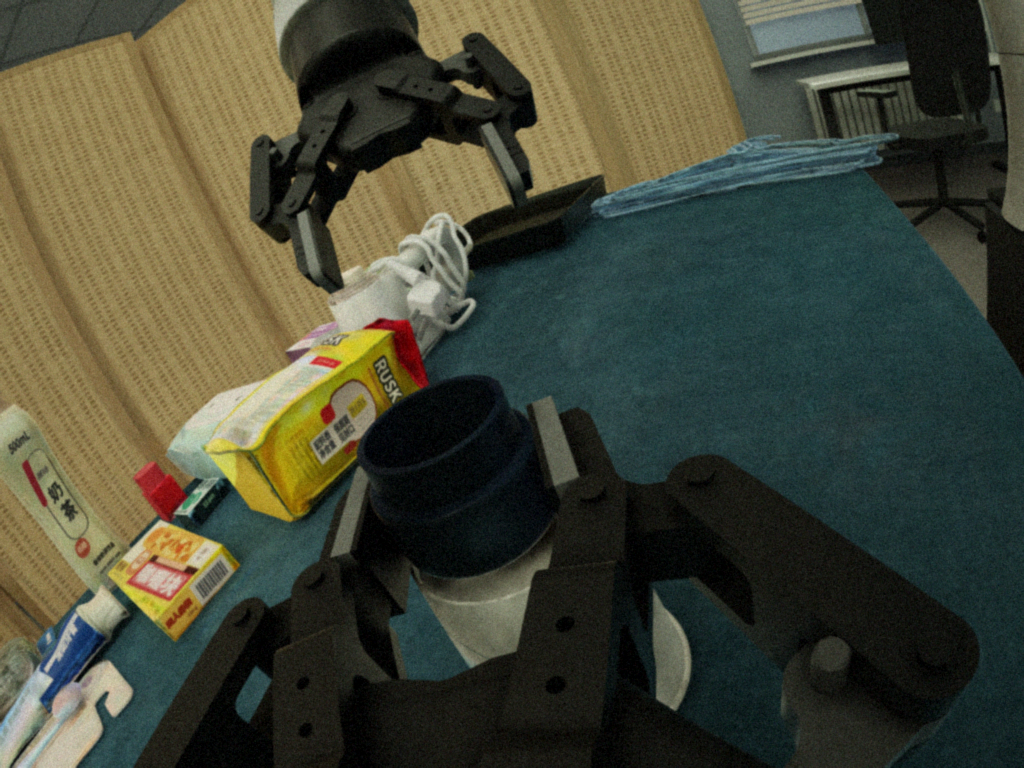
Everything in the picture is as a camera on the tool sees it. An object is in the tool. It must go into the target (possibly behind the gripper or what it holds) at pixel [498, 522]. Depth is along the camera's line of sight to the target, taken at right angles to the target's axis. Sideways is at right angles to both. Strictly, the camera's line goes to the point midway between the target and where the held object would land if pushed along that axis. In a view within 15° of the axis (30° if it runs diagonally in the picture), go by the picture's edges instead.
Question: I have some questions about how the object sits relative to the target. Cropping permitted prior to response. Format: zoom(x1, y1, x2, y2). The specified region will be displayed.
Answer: zoom(270, 320, 600, 650)
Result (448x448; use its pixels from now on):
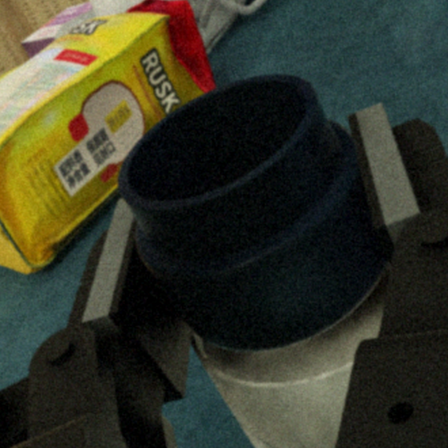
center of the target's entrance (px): (310, 274)
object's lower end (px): (287, 268)
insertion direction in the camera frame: [0.38, 0.82, 0.43]
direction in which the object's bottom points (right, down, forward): [0.36, 0.82, 0.44]
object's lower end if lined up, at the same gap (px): (298, 253)
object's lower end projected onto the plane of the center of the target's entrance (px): (300, 290)
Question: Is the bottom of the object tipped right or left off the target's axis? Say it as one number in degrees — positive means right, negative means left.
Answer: -1
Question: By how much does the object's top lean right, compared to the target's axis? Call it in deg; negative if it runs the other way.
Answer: 1
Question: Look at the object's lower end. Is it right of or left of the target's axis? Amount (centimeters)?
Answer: left, 0.32 cm
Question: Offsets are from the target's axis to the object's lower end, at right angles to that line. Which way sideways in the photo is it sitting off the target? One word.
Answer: left
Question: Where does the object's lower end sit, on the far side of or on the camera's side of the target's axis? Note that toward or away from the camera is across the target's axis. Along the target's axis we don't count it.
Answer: camera's side
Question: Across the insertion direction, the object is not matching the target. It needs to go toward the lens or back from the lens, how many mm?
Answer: Back from the lens, 2.6 mm.
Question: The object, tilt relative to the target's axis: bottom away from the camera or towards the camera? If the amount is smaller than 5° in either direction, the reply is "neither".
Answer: neither
